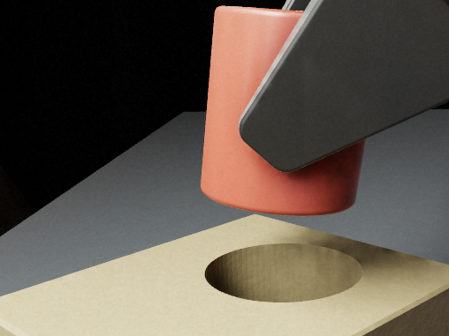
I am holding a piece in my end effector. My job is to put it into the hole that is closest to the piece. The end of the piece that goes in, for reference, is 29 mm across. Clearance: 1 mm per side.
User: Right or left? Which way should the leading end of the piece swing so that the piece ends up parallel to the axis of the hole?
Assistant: Right

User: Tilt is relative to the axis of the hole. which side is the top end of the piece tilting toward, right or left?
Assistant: right

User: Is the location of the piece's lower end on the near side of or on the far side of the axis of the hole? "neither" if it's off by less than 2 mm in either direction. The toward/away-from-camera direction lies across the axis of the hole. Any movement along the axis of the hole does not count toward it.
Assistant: Near side

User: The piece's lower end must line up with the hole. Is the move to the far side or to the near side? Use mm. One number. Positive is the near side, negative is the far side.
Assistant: -3.1

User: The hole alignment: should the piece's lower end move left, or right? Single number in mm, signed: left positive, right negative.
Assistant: -0.8

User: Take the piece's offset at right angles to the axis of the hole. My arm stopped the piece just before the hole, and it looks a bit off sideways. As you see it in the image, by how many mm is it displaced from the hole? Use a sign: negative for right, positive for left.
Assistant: +0.8 mm

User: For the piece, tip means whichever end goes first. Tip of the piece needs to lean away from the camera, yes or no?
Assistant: Yes

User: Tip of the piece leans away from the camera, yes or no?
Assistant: No

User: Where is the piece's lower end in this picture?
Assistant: (277, 196)

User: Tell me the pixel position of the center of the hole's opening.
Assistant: (283, 269)

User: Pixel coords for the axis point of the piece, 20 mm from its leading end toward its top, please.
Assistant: (289, 85)

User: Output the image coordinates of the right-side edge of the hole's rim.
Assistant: (363, 268)

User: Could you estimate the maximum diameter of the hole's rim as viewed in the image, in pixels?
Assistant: 158

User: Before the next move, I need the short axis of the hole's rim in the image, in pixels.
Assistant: 59

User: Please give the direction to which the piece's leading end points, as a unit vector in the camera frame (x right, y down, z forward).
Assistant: [-0.07, 0.94, 0.32]

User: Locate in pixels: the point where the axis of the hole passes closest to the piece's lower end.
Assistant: (281, 192)

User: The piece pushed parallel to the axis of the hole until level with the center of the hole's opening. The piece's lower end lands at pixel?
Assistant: (278, 275)
